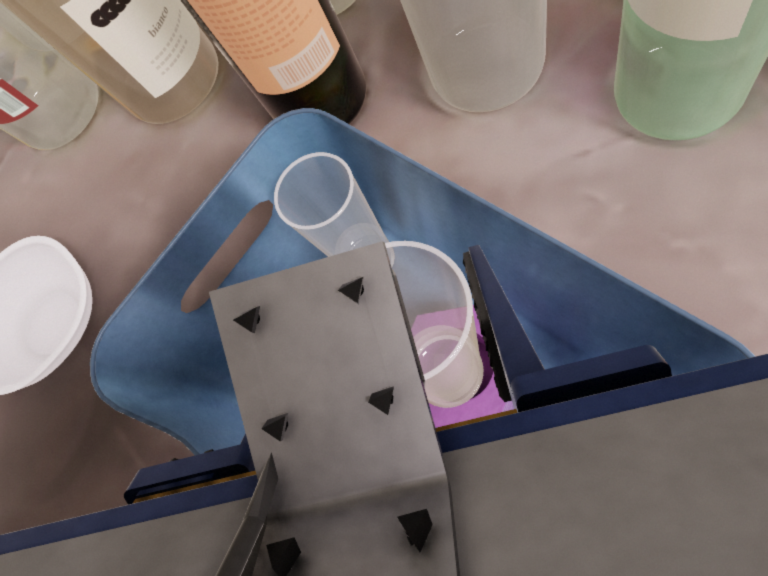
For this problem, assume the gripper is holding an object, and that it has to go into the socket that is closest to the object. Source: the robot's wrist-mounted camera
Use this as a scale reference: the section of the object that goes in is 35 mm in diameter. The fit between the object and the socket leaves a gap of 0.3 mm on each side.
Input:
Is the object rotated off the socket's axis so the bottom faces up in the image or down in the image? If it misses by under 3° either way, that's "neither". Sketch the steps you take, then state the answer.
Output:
Bottom at [446, 371]
50 mm back along its center line: [428, 348]
If it were straight, that would be at [424, 347]
The difference has a component of 1.5 px down in the image
At about 2.52 px/mm, that's 1.5 / 2.52 = 0.6 mm
Its tail end leans asin(0.6 / 50) = 1° that way, so its bottom points up in the image
=> neither
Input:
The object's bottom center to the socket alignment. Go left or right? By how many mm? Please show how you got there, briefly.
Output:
Bottom at [446, 371], socket at [456, 364]
Gap along the axis ≈ 3.9 mm
Pushed straight in, it lands at [448, 372]
Its miss has a component of 8.0 px left
Scale that way ≈ 2.1 px/mm
Offset = 8.0 / 2.1 = 3.8 mm
=> Right, 3.8 mm
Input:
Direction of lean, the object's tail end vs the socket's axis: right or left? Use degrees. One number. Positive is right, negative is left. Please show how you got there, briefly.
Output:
Bottom at [446, 371]
50 mm back along its center line: [428, 348]
If it were straight, that would be at [424, 347]
The difference has a component of 4.0 px right
At about 2.53 px/mm, that's 4.0 / 2.53 = 1.6 mm
Its tail end leans asin(1.6 / 50) = 2° that way, so its bottom points left
=> +2
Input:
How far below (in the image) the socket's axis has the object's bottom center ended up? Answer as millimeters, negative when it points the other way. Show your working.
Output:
Bottom at [446, 371], socket at [456, 364]
Gap along the axis ≈ 3.9 mm
Pushed straight in, it lands at [448, 372]
Its miss has a component of 8.1 px down in the image
Scale that way ≈ 2.09 px/mm
Offset = 8.1 / 2.09 = 3.9 mm
=> +3.9
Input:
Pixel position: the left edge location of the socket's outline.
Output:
[419, 366]
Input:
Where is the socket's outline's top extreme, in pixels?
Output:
[454, 327]
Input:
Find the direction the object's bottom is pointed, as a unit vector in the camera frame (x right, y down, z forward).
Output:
[0.25, 0.31, 0.92]
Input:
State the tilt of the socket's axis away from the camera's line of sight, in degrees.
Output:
15°
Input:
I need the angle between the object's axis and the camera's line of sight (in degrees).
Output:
13°
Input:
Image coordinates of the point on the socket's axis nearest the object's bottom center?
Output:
[454, 362]
